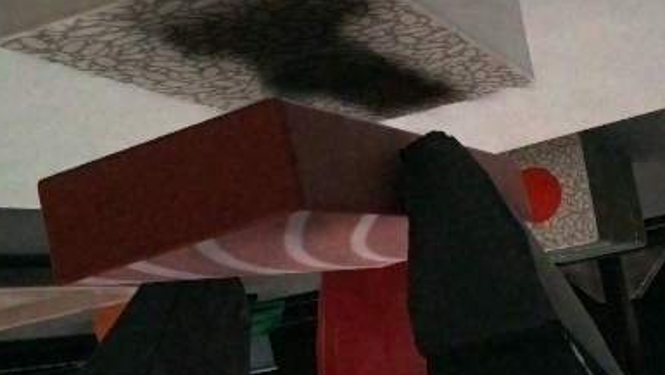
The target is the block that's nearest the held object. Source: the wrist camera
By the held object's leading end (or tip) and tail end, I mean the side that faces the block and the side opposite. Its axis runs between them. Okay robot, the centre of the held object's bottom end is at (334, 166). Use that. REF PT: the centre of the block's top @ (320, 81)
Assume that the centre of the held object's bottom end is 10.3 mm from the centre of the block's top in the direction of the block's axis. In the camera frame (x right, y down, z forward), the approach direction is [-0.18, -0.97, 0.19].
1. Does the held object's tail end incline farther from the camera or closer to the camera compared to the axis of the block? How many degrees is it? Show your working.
If it were straight, the held object would be seen about 80° from end-on
It's seen about 80° from end-on
Its tail end leans 80 - 80 = 0°
Answer: 0 deg

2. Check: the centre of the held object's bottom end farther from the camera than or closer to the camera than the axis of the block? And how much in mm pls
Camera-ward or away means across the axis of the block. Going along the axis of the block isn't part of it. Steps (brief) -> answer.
Leading end at (334, 166), block at (320, 81)
Gap along the axis ≈ 10.3 mm
Pushed straight on, it lands at (320, 81)
Its miss has a component of 0.1 px closer to the camera
Scale that way ≈ 2.18 px/mm
Offset = 0.1 / 2.18 = 0.0 mm
Answer: 0.0 mm

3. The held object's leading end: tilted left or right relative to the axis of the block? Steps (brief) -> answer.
Leading end at (334, 166)
10 mm back along its center line: (355, 251)
If it were straight, that would be at (348, 252)
The difference has a component of 6.9 px right
At about 8.84 px/mm, that's 6.9 / 8.84 = 0.8 mm
Its tail end leans asin(0.8 / 10) = 5° that way, so its leading end points left
Answer: Left
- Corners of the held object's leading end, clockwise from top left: (26, 181), (275, 93), (518, 158), (365, 205)
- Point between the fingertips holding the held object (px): (312, 190)
